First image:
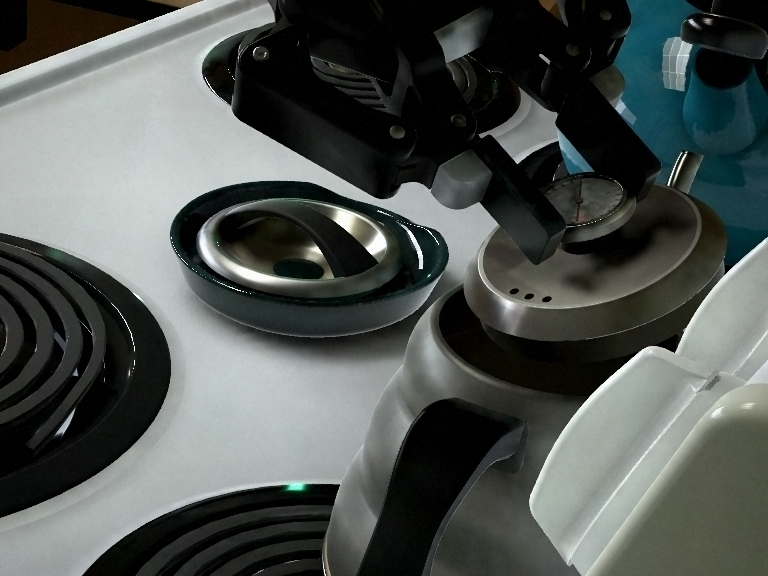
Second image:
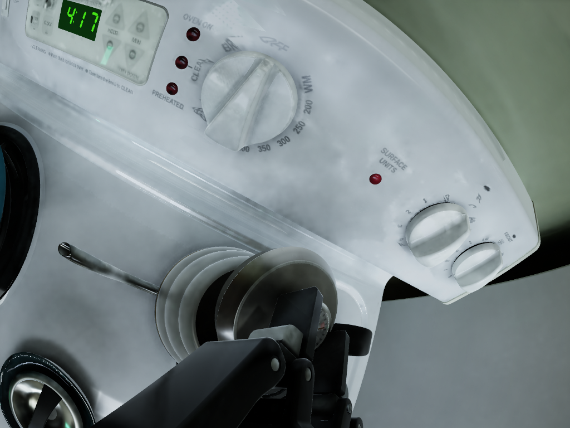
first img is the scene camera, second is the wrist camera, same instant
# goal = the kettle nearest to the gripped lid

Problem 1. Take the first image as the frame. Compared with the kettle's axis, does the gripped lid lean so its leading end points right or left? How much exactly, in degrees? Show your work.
Leading end at (599, 286)
30 mm back along its center line: (580, 206)
If it were straight, that would be at (615, 200)
The difference has a component of 33.7 px left
At about 3.3 px/mm, that's 33.7 / 3.3 = 10.2 mm
Its rear end leans asin(10.2 / 30) = 20° that way, so its leading end points right
Answer: 20° right

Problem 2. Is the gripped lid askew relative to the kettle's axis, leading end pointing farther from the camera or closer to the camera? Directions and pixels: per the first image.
farther

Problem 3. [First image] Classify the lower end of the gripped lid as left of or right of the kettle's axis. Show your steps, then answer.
Leading end at (599, 286), kettle at (559, 333)
Gap along the axis ≈ 22.7 mm
Pushed straight in, it lands at (588, 348)
Its miss has a component of 31.3 px right
Scale that way ≈ 3.13 px/mm
Offset = 31.3 / 3.13 = 10.0 mm
Answer: right

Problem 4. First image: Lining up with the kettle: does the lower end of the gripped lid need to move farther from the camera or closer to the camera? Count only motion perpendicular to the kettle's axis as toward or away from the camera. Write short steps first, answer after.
The first image: leading end at (599, 286), kettle at (559, 333)
The second image: leading end at (275, 310), kettle at (253, 323)
Let g be the gap along the axis, d the offset away from the first image's camera, and s the offset to the right in the first image
s ≈ 10.0 mm
In the first image it looks 16.5 mm out along the axis: 0.87 g + 0.49 d - 0.01 s = 16.5
In the second image it looks 11.0 mm out along the axis: 0.33 g - 0.9 d - 0.27 s = 11.0
Solving: g = 22.9 mm, d = -6.8 mm
Answer: farther

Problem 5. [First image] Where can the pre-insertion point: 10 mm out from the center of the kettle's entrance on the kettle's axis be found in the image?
(564, 306)

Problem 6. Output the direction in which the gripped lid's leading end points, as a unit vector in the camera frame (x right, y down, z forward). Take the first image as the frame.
[0.27, 0.81, 0.53]

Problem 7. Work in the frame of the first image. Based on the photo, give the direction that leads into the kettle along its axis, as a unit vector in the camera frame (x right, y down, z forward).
[-0.10, 0.87, 0.47]

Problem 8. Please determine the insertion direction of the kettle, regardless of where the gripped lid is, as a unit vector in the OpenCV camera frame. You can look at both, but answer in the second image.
[-0.44, 0.31, 0.84]

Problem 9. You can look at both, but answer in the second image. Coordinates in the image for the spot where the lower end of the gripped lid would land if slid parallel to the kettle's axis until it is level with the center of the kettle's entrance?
(262, 309)
